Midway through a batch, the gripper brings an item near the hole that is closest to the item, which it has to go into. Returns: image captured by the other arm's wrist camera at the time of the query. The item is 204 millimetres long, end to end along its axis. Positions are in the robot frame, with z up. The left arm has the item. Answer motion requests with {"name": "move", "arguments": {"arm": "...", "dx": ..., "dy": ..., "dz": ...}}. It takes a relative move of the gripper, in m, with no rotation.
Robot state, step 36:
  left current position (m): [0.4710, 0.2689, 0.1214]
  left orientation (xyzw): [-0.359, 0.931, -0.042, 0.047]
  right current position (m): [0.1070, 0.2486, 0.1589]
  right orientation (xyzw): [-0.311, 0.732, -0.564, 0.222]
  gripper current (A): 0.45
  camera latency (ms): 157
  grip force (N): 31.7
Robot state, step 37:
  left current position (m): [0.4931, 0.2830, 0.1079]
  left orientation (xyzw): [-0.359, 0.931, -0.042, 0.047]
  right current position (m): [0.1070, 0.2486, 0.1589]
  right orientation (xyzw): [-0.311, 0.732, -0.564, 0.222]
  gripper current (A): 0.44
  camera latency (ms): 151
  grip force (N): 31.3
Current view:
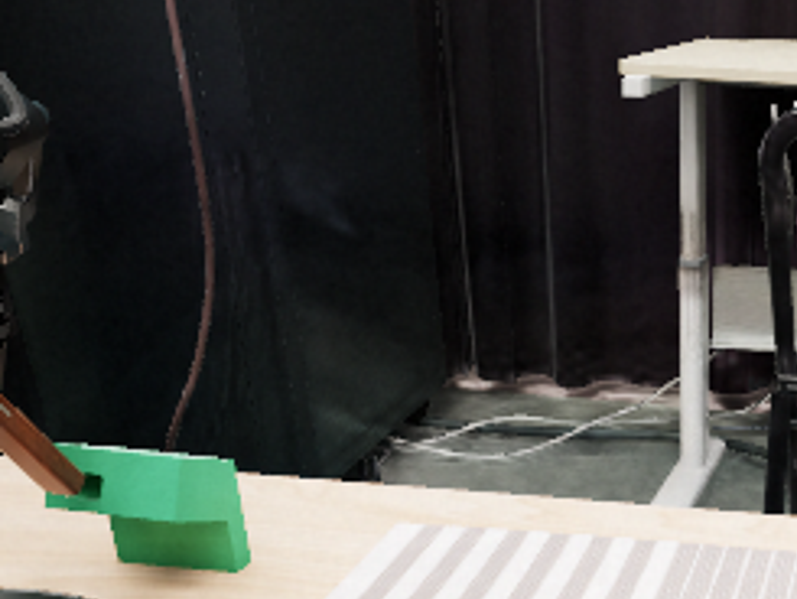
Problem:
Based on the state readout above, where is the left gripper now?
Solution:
[0.4931, 0.2830, 0.1079]
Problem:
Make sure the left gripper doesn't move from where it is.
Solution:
{"name": "move", "arguments": {"arm": "left", "dx": 0.0000, "dy": 0.0000, "dz": 0.0000}}
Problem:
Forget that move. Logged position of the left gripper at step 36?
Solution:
[0.4710, 0.2689, 0.1214]
